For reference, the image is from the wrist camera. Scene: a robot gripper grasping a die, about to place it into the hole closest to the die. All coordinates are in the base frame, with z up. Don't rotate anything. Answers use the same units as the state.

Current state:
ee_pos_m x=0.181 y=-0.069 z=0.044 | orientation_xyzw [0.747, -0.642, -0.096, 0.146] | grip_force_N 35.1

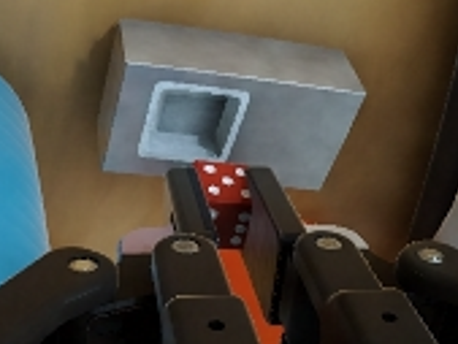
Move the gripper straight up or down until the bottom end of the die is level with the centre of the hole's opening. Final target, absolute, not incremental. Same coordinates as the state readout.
x=0.181 y=-0.069 z=0.026
